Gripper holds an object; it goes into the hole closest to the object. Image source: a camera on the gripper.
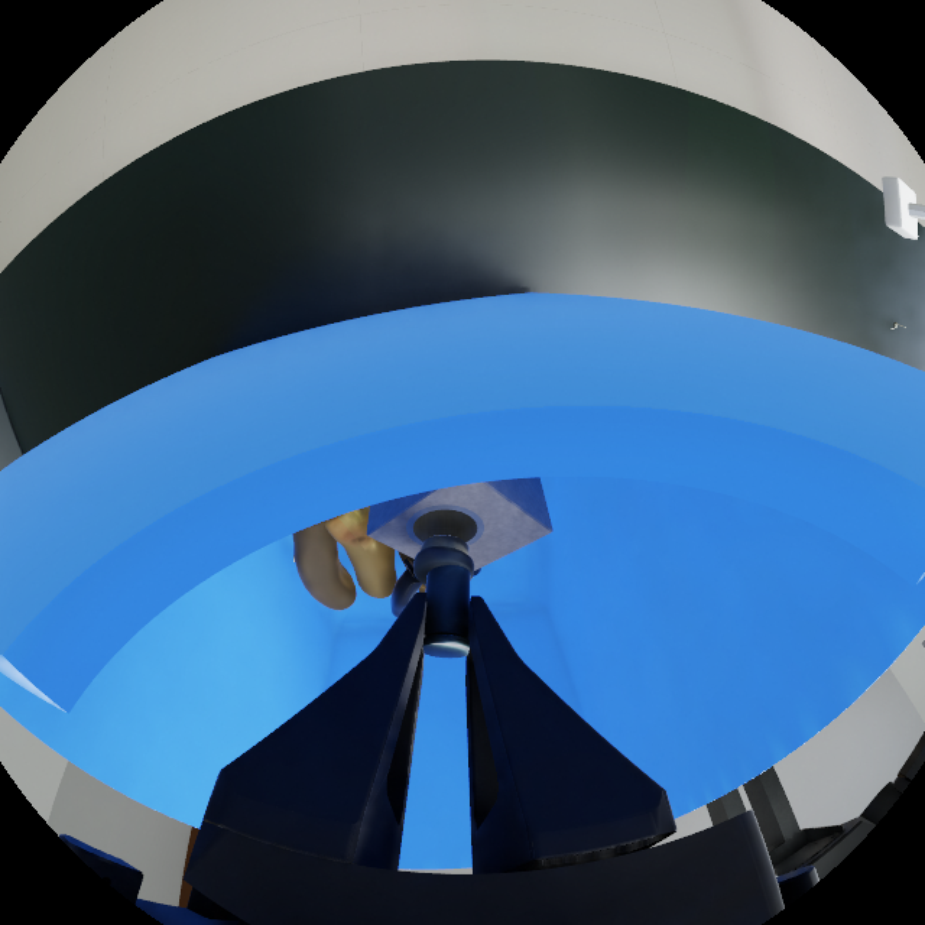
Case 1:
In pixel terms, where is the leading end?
[445, 545]
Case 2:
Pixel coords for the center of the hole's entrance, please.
[445, 529]
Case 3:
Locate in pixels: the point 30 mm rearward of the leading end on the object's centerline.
[439, 634]
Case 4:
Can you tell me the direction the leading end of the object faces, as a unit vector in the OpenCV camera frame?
[0.03, -0.71, 0.71]
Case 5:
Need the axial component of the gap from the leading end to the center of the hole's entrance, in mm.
6.2 mm
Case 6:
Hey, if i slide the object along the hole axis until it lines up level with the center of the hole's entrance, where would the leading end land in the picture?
[444, 529]
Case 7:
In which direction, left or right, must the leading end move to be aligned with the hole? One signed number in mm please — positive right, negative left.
+0.1
